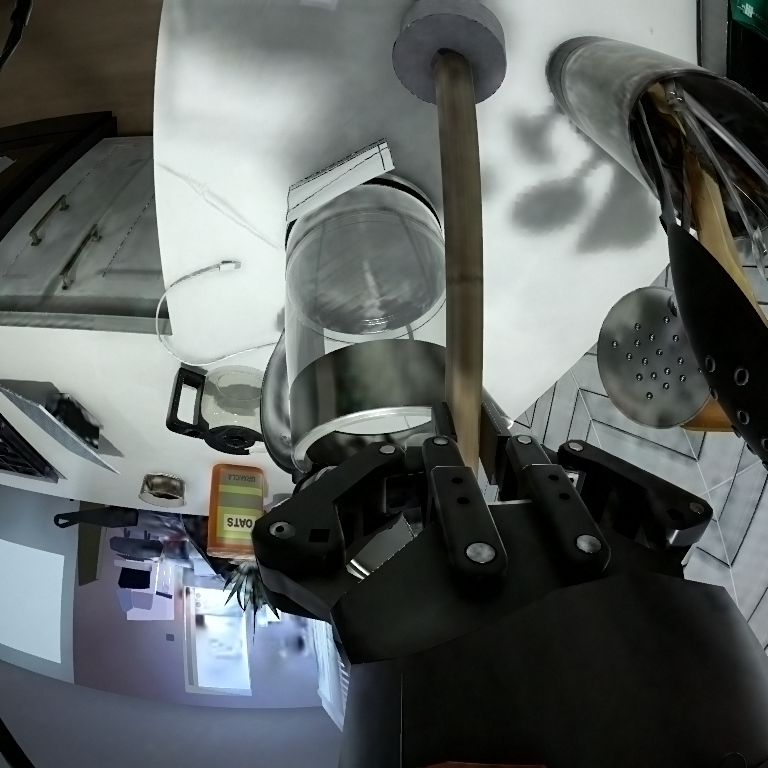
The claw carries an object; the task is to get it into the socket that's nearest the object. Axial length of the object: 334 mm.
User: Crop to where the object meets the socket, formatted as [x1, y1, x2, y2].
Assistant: [380, 20, 510, 150]
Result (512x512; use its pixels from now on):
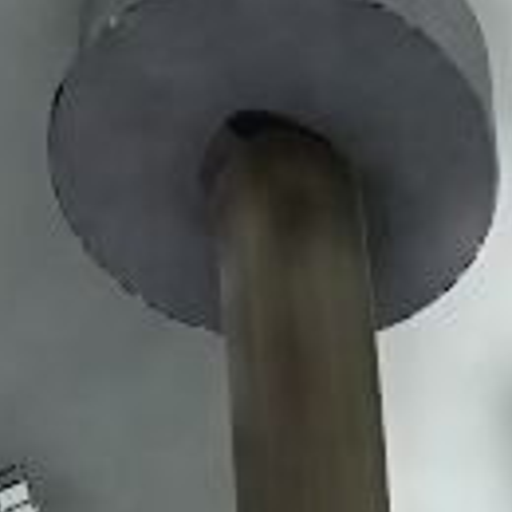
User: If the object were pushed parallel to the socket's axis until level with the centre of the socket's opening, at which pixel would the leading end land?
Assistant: (286, 159)
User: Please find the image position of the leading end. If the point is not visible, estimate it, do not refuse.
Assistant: (284, 166)
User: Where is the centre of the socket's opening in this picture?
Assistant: (270, 170)
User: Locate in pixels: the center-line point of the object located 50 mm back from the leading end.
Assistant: (304, 404)
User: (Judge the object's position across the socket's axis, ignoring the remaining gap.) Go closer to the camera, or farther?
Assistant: Farther.
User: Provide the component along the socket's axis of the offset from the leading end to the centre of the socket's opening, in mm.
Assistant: 3 mm
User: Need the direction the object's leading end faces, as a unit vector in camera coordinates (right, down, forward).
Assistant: [0.03, -1.00, -0.02]
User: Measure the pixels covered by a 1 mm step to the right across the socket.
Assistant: 6.7
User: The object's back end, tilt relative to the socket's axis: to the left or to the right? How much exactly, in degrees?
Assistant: right, 11°
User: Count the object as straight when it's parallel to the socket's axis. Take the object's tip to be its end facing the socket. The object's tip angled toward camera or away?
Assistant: toward
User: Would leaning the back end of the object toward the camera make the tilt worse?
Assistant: No
